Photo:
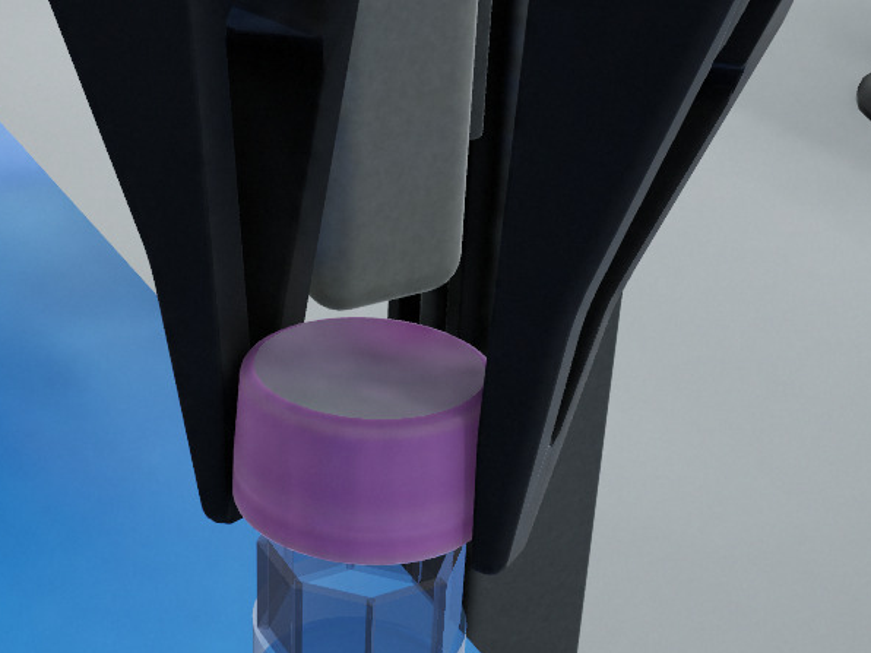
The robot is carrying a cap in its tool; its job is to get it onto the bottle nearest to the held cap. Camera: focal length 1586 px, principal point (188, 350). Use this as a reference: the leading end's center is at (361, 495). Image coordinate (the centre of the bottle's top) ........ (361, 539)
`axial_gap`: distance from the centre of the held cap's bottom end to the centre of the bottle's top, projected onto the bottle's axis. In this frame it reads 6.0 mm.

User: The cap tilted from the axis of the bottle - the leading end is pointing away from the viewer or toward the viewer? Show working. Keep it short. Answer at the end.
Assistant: If it were straight, the cap would be seen about 55° from end-on
It's seen about 60° from end-on
Its top leans 60 - 55 = 5° away from the viewer, so its leading end points toward the viewer
Answer: toward

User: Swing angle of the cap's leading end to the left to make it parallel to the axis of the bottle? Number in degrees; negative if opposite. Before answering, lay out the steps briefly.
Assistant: Leading end at (361, 495)
10 mm back along its center line: (365, 420)
If it were straight, that would be at (363, 423)
The difference has a component of 1.8 px to the right
At about 8.81 px/mm, that's 1.8 / 8.81 = 0.2 mm
Its top leans asin(0.2 / 10) = 1° that way, so its leading end points to the left
Answer: -1

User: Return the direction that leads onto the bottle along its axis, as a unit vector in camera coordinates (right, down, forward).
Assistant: [0.03, 0.87, 0.50]

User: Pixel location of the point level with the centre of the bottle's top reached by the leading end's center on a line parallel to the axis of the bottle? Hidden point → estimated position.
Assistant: (359, 537)
